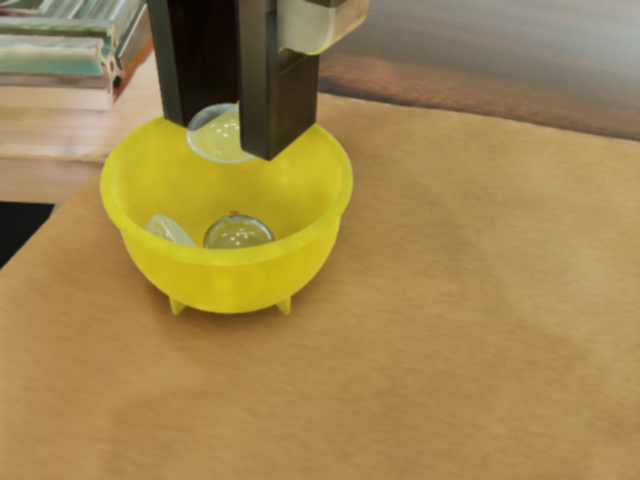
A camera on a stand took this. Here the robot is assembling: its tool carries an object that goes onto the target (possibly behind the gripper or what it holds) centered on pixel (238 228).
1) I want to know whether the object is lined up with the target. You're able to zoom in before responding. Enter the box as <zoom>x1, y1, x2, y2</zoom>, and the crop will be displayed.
<zoom>130, 120, 310, 300</zoom>
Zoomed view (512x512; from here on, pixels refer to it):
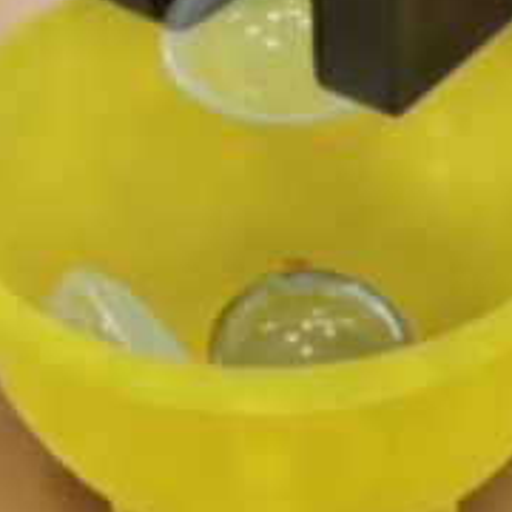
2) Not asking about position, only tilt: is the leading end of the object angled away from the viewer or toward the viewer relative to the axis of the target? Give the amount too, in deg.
0°
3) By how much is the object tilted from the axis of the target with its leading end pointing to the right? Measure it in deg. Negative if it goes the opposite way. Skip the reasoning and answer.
0
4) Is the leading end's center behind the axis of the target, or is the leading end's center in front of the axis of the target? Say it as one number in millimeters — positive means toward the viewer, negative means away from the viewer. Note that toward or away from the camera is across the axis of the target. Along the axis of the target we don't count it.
-3.2
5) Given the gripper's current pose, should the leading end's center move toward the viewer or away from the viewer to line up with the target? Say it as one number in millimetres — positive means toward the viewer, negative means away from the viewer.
3.2
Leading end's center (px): (283, 65)
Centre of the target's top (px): (308, 307)
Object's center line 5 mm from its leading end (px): (280, 15)
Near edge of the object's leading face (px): (288, 137)
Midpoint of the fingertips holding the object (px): (318, 9)
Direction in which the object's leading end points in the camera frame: [-0.06, 0.71, 0.70]
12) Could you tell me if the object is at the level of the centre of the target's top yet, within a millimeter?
No
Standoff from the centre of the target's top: 25.6 mm
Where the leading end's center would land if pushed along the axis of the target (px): (298, 284)
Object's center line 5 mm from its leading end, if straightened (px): (280, 15)
